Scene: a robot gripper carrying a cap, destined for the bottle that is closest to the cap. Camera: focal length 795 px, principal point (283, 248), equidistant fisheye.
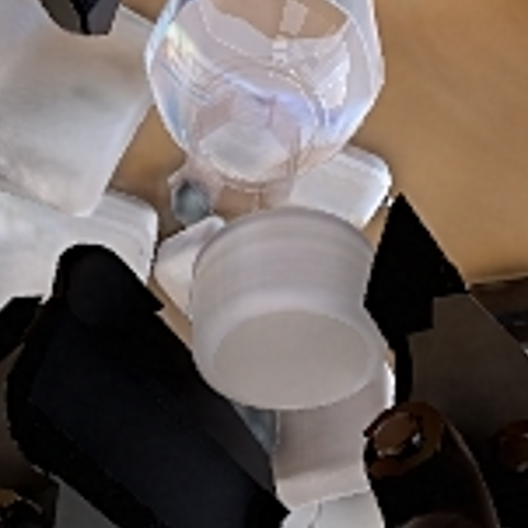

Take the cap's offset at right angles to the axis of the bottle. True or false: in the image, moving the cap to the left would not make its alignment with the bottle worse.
True
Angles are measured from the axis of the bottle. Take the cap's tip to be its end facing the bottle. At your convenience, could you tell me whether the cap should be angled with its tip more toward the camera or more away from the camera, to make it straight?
Away
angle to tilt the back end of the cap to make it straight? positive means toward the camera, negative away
+7°
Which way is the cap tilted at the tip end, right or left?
Left
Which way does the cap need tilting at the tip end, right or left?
Right
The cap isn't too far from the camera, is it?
No, it isn't.
